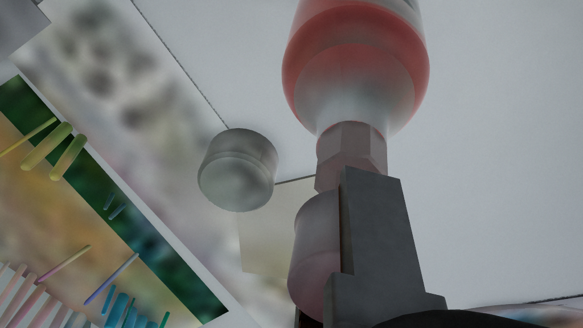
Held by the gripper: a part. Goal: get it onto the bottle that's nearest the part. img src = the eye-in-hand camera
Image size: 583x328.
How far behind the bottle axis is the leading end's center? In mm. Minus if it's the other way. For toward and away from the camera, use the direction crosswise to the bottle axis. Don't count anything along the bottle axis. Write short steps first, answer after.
Leading end at (349, 231), bottle at (349, 181)
Gap along the axis ≈ 25.0 mm
Pushed straight on, it lands at (351, 177)
Its miss has a component of 4.2 px toward the viewer
Scale that way ≈ 2.45 px/mm
Offset = 4.2 / 2.45 = 1.7 mm
So: -1.7

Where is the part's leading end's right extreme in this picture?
(405, 235)

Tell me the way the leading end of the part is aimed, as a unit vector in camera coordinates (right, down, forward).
[0.14, -0.59, 0.79]
